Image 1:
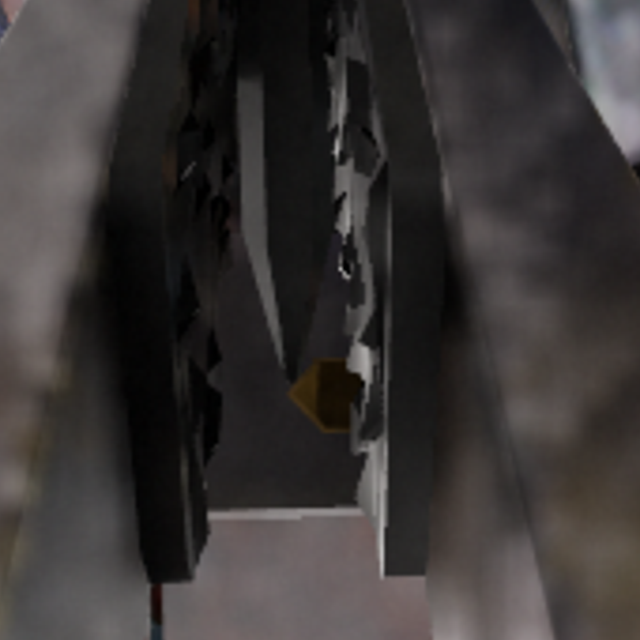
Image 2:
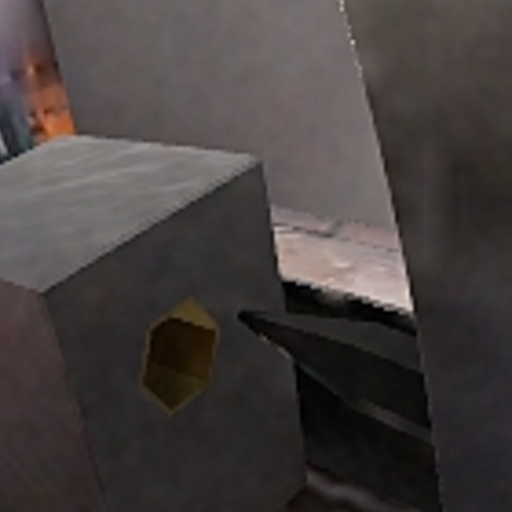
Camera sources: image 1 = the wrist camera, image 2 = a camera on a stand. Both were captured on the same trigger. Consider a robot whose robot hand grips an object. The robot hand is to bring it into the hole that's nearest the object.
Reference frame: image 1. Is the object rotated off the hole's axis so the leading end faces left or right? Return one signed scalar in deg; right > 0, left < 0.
3
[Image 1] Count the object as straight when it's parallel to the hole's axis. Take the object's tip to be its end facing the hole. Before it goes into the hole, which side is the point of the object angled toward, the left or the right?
It's angled toward the right.
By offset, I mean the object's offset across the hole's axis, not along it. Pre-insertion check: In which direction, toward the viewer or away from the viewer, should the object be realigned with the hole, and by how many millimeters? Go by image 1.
Away from the viewer, 3.1 mm
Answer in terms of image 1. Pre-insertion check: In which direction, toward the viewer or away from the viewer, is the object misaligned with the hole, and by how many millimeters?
Toward the viewer, 3.1 mm
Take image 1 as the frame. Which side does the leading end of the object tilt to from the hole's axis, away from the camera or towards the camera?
towards
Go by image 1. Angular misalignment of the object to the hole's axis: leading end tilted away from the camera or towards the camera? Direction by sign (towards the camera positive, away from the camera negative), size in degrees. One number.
6
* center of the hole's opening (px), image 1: [350, 392]
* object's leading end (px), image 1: [291, 381]
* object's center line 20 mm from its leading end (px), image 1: [286, 161]
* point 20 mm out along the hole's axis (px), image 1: [358, 192]
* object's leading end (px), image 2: [239, 314]
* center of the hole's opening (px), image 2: [180, 357]
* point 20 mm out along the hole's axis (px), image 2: [355, 423]
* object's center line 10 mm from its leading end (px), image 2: [328, 350]
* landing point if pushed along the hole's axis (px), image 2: [214, 306]
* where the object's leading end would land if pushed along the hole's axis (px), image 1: [291, 413]
